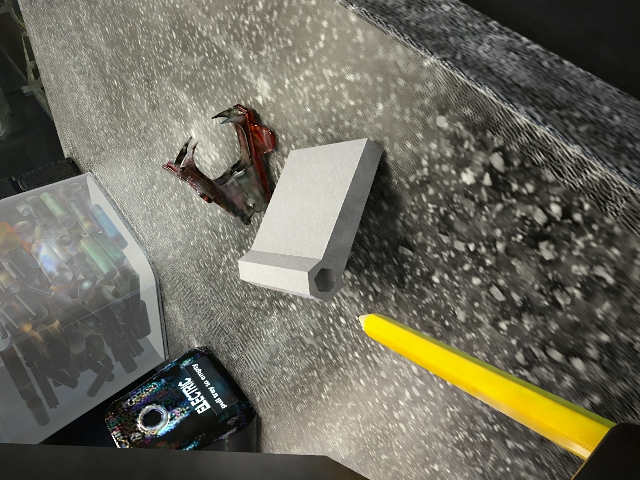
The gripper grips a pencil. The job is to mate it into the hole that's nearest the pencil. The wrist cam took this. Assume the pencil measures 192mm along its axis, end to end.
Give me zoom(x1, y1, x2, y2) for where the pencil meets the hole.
zoom(250, 200, 440, 390)
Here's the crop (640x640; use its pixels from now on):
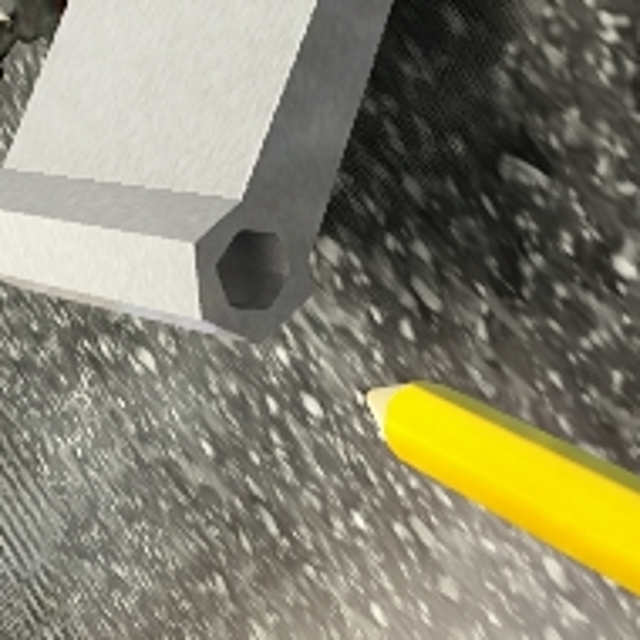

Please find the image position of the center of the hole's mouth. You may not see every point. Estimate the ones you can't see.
(253, 270)

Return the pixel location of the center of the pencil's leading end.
(362, 391)

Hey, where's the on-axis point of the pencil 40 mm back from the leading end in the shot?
(558, 492)

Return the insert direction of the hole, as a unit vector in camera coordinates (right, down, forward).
[-0.51, -0.04, 0.86]

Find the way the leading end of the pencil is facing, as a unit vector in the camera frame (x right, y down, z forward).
[-0.31, -0.08, 0.95]

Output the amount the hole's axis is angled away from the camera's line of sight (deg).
32°

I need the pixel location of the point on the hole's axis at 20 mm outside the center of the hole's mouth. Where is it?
(362, 290)

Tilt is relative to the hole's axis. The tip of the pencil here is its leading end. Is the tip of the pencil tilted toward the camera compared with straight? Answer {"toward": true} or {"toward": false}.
{"toward": false}

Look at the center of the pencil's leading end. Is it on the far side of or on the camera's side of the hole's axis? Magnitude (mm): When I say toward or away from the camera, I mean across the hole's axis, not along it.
camera's side, 1.0 mm

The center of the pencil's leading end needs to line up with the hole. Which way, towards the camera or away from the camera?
away

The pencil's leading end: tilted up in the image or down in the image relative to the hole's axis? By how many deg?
up, 5°

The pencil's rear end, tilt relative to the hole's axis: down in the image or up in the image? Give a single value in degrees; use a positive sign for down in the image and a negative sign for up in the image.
5
